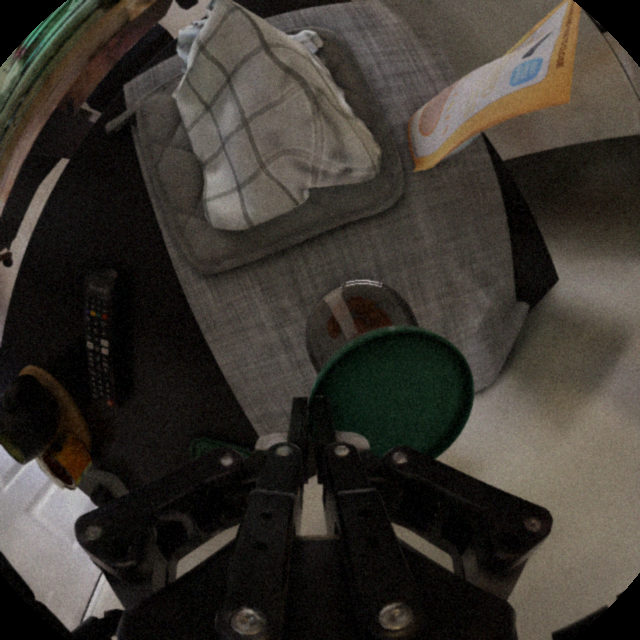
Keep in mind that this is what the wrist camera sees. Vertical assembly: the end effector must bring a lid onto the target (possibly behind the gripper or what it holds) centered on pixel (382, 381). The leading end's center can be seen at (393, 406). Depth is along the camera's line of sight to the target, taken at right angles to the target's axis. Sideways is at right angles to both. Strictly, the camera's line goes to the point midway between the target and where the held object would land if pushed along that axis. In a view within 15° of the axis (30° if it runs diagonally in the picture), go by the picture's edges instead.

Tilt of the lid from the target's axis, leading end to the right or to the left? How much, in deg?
2 degrees left

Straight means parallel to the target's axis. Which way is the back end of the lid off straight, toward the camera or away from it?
Toward the camera, by 4°.

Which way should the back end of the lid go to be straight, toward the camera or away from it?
Away from the camera, by 4°.
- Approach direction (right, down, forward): [-0.03, -0.31, 0.95]
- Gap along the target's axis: 26.1 mm
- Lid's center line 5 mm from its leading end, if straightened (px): (396, 412)
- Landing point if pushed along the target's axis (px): (382, 381)
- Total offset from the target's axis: 0.0 mm
